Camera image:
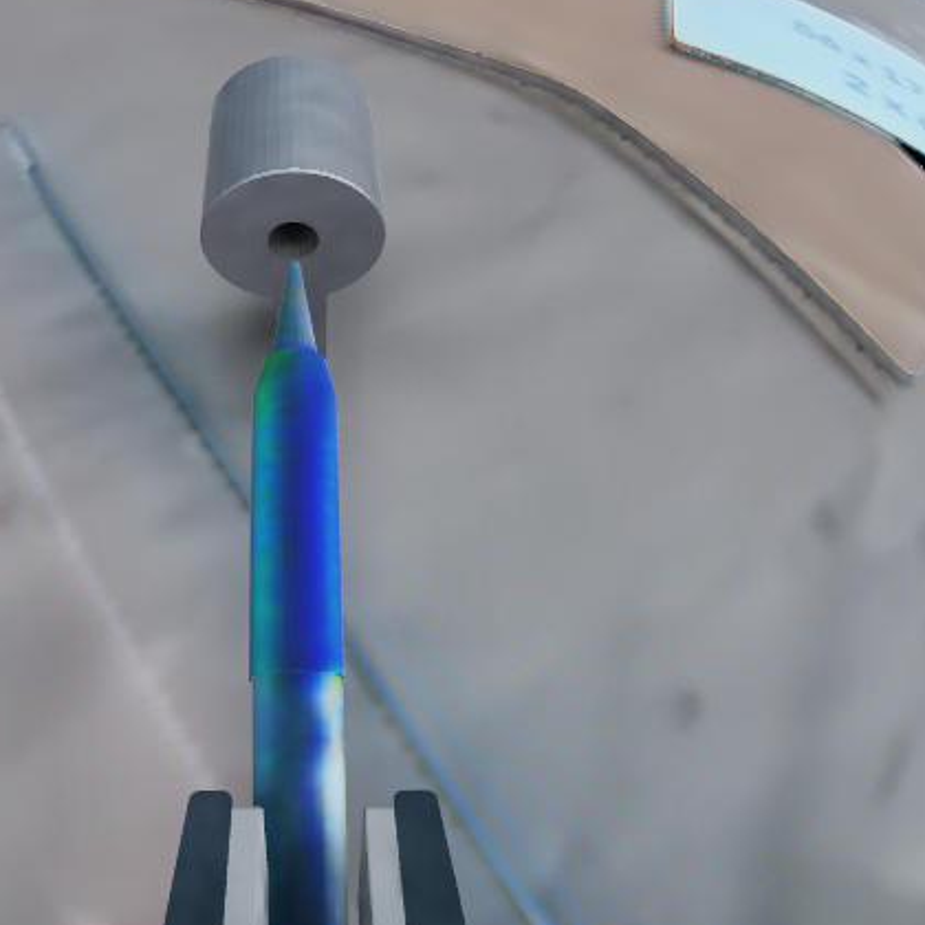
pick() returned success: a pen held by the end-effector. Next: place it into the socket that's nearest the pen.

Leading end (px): x=294, y=264
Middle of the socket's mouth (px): x=293, y=240
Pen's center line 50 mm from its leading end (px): x=295, y=579
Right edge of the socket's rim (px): x=319, y=239
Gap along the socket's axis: 12 mm
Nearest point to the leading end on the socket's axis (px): x=294, y=293
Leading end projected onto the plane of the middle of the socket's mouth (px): x=293, y=211
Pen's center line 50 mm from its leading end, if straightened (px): x=301, y=569

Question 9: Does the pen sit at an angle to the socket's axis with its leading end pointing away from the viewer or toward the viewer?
Toward

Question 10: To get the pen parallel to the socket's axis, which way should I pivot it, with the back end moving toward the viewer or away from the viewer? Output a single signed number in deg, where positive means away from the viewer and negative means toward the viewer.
-4

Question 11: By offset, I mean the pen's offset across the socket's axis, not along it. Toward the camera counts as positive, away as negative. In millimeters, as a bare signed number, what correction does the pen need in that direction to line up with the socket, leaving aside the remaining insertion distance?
-7

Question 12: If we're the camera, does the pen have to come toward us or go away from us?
away from us

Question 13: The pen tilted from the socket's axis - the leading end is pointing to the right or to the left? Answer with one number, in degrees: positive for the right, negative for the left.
1
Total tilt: 4 deg
